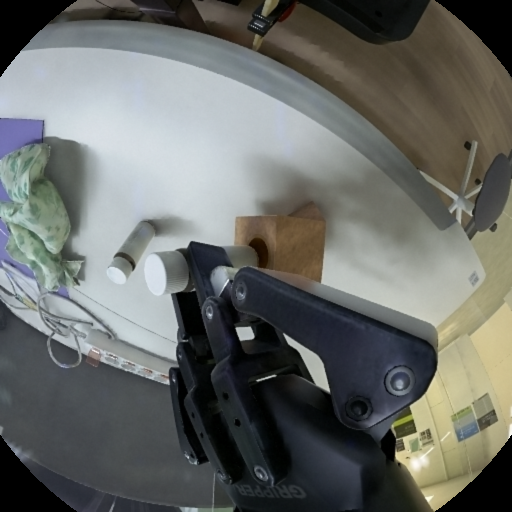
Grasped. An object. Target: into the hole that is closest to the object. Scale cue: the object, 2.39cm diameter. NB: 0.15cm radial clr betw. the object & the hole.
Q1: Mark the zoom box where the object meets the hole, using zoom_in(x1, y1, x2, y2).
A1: zoom_in(120, 150, 300, 330)
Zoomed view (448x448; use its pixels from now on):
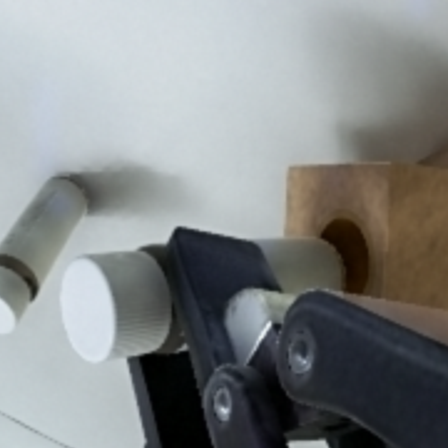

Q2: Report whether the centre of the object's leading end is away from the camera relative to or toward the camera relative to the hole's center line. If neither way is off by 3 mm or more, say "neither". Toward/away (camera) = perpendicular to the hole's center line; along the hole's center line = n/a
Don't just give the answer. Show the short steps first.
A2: Leading end at (314, 276), hole at (340, 262)
Gap along the axis ≈ 6.2 mm
Pushed straight in, it lands at (331, 275)
Its miss has a component of 10.0 px away from the camera
Scale that way ≈ 1.95 px/mm
Offset = 10.0 / 1.95 = 5.1 mm
So: Away

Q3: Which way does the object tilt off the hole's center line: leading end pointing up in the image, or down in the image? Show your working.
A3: Leading end at (314, 276)
50 mm back along its center line: (188, 294)
If it were straight, that would be at (151, 283)
The difference has a component of 10.5 px down in the image
At about 4.17 px/mm, that's 10.5 / 4.17 = 2.5 mm
Its tail end leans asin(2.5 / 50) = 3° that way, so its leading end points up in the image
So: Up

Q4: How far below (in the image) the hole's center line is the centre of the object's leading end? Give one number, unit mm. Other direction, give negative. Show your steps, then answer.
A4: Leading end at (314, 276), hole at (340, 262)
Gap along the axis ≈ 6.2 mm
Pushed straight in, it lands at (331, 275)
Its miss has a component of 12.4 px down in the image
Scale that way ≈ 3.32 px/mm
Offset = 12.4 / 3.32 = 3.7 mm
So: +3.7

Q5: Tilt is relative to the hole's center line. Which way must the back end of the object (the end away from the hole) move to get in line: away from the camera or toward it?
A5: Away from the camera

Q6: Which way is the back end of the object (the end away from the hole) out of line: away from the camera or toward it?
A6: Toward it

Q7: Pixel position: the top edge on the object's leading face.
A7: (311, 237)

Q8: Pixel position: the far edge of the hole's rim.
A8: (315, 263)

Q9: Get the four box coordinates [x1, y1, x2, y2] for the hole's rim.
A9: [315, 217, 369, 307]

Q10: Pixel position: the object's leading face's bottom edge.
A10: (317, 314)

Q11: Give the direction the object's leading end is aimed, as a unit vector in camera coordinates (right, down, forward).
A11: [0.53, -0.06, 0.84]

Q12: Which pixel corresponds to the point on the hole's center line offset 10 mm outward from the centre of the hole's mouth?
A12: (312, 263)
